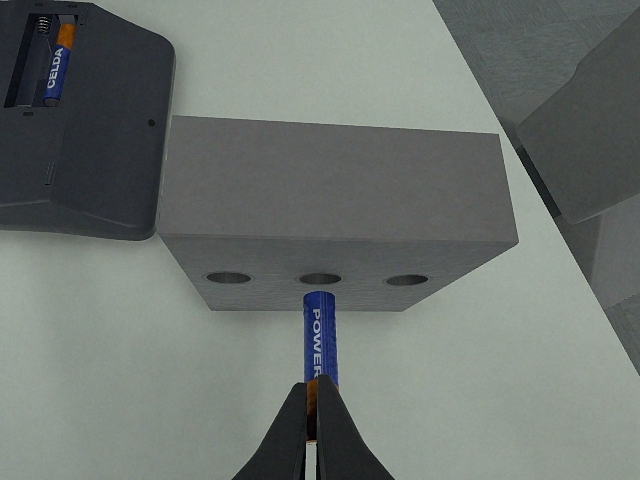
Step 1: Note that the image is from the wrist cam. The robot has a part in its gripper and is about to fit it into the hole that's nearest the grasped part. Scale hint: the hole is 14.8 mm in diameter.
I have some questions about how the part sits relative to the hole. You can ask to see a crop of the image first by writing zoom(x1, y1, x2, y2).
zoom(200, 170, 400, 370)
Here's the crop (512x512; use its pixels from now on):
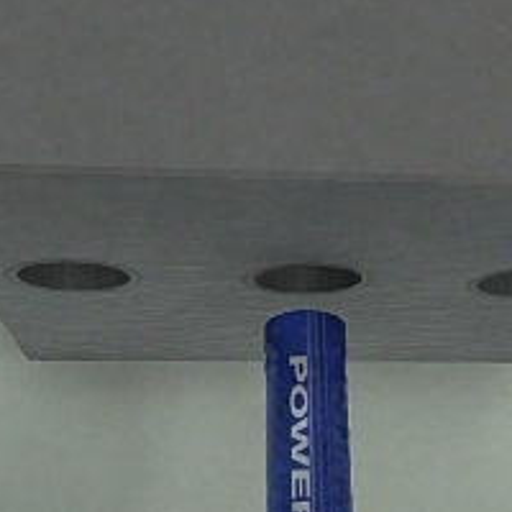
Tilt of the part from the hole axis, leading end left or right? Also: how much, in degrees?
Left, 1 degree
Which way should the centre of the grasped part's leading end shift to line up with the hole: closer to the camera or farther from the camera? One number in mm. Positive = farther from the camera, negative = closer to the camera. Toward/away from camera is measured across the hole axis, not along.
7.7
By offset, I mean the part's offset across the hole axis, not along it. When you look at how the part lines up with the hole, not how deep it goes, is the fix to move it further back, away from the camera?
Yes
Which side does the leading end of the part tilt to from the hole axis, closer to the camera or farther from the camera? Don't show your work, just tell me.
Farther
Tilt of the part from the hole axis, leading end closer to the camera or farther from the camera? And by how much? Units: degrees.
Farther, 11 degrees
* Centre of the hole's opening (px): (307, 280)
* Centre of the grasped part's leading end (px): (304, 321)
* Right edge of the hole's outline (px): (362, 279)
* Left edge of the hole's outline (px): (253, 281)
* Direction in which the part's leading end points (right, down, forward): [-0.02, -0.86, 0.51]
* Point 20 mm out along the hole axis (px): (310, 430)
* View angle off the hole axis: 76 degrees
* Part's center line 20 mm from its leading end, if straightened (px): (307, 484)
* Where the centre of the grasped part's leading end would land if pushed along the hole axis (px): (303, 265)
